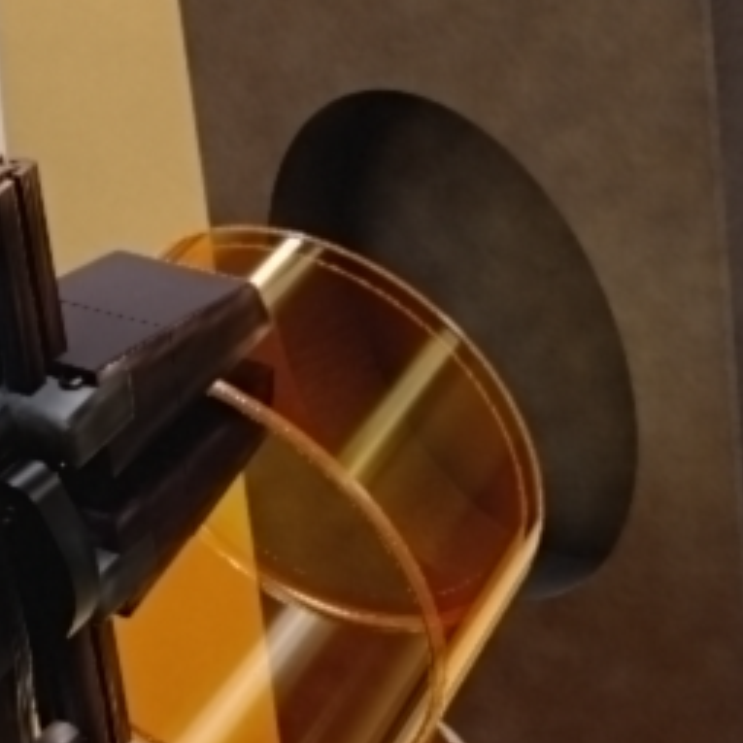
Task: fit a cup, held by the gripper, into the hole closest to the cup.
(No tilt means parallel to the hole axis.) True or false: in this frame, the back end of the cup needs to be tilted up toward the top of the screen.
True
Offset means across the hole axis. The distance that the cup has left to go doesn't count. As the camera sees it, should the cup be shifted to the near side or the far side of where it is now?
the near side
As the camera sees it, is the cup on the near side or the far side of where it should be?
the far side
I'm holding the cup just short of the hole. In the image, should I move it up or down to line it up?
up
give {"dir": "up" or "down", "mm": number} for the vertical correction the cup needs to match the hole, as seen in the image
{"dir": "up", "mm": 3.5}
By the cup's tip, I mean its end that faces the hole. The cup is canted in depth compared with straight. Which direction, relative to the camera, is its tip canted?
Away from the camera
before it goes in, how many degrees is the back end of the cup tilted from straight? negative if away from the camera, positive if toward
+10°
